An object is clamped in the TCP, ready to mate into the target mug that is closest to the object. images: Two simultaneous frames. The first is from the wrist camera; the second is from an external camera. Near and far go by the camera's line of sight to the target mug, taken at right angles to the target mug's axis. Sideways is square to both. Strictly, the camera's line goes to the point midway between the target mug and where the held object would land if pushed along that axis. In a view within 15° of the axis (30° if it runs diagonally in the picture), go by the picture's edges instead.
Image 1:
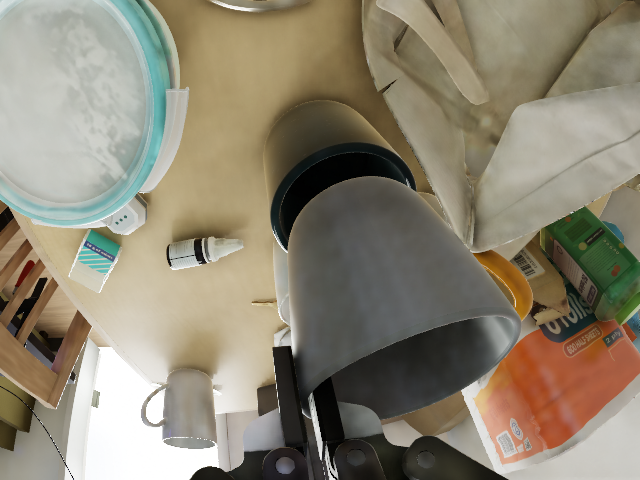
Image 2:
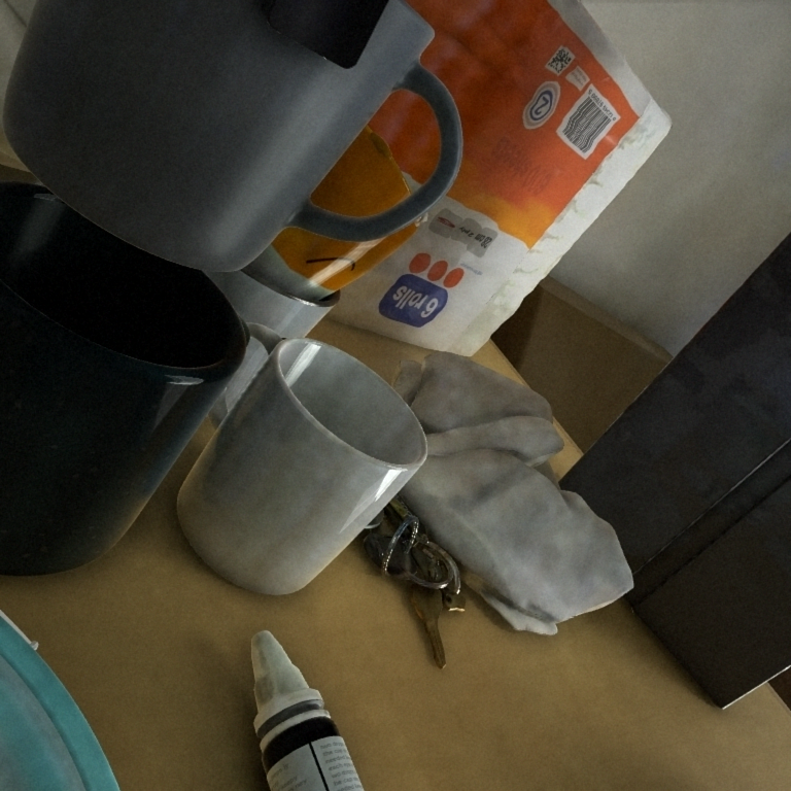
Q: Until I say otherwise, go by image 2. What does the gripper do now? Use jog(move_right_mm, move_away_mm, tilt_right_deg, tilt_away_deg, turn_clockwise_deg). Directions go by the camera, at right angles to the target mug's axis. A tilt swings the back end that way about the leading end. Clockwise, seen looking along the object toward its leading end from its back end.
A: jog(6.5, 4.4, 0, 1, 0)
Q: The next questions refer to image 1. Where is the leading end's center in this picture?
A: (359, 237)
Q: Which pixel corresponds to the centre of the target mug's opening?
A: (347, 215)
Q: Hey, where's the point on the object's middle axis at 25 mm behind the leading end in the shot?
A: (373, 270)
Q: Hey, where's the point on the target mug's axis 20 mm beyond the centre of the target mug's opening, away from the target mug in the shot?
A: (357, 236)
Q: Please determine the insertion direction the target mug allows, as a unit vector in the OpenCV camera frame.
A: [-0.19, -0.65, 0.74]
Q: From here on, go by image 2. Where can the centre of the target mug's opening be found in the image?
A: (117, 274)
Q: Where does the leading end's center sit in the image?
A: (138, 189)
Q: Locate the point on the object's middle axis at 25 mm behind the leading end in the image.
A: (180, 116)
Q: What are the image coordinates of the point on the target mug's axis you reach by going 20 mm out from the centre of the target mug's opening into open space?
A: (147, 223)
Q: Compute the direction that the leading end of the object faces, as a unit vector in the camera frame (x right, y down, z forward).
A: [-0.60, 0.71, 0.38]
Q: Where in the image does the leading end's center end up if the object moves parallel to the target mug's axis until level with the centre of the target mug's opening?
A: (94, 268)
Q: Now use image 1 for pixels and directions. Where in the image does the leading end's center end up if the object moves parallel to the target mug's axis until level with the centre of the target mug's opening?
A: (345, 205)
